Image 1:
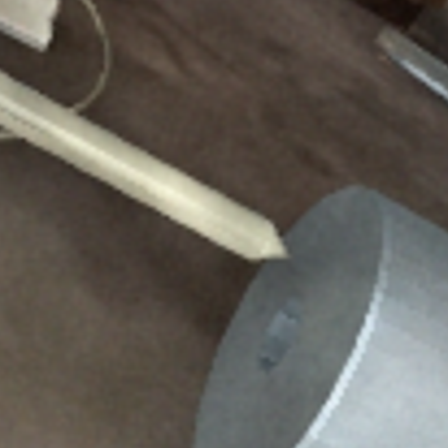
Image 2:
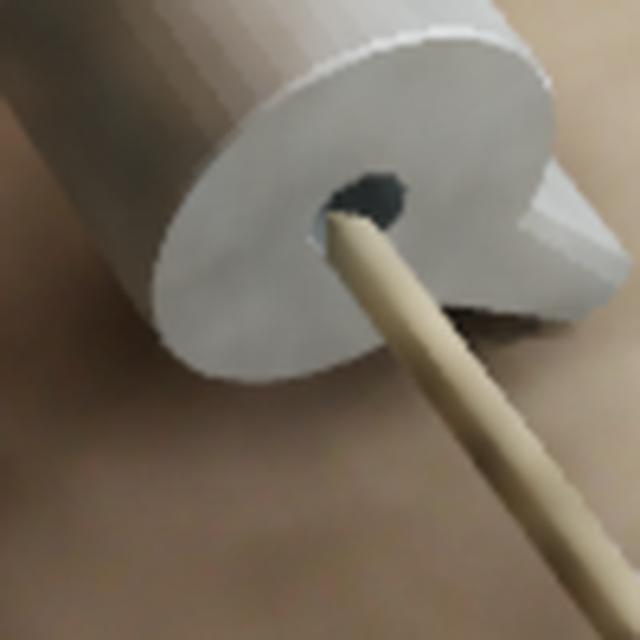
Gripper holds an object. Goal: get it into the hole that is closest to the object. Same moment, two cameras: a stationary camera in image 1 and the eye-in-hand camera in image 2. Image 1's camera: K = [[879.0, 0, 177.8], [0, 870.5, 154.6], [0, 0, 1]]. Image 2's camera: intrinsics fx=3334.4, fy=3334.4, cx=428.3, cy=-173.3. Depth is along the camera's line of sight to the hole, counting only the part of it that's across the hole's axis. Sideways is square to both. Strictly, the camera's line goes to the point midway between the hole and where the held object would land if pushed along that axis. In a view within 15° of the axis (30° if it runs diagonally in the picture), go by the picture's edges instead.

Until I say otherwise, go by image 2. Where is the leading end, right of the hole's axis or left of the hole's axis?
Left

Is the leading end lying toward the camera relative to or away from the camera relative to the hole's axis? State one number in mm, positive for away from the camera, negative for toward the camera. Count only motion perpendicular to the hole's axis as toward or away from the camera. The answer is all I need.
-6.5

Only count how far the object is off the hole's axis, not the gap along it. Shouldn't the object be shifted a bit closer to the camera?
No
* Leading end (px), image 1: (287, 256)
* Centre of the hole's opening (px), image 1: (279, 334)
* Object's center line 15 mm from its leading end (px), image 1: (144, 177)
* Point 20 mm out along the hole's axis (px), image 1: (85, 232)
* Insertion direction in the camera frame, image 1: [0.86, 0.48, 0.16]
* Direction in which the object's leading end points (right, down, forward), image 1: [0.86, 0.48, 0.17]
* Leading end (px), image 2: (327, 211)
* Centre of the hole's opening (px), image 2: (358, 214)
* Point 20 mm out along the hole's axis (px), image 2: (512, 428)
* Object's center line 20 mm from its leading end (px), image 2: (487, 429)
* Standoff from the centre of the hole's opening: 2.8 mm
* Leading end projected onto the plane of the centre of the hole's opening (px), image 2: (307, 182)
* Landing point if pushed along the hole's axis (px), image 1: (313, 270)
